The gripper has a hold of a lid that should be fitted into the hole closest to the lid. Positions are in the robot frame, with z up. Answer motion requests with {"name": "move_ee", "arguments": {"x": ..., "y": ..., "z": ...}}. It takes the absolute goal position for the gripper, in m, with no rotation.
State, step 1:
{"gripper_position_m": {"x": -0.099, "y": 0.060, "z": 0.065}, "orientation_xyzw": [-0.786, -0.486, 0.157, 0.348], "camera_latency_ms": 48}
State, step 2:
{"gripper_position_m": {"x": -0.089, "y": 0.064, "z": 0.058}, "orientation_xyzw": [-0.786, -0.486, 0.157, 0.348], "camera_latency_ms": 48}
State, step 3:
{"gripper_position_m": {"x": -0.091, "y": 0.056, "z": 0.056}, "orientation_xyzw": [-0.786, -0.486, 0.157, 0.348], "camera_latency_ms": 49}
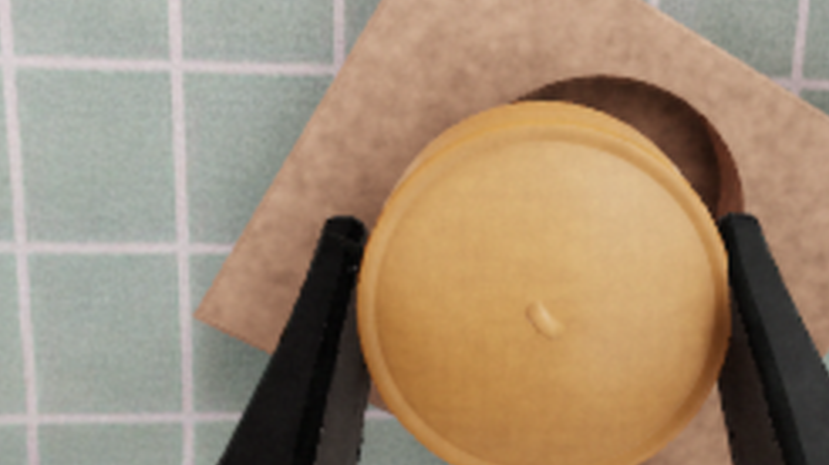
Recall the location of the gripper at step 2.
{"x": -0.089, "y": 0.064, "z": 0.058}
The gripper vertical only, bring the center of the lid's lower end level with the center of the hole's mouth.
{"name": "move_ee", "arguments": {"x": -0.091, "y": 0.056, "z": 0.041}}
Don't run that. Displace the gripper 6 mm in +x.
{"name": "move_ee", "arguments": {"x": -0.085, "y": 0.056, "z": 0.056}}
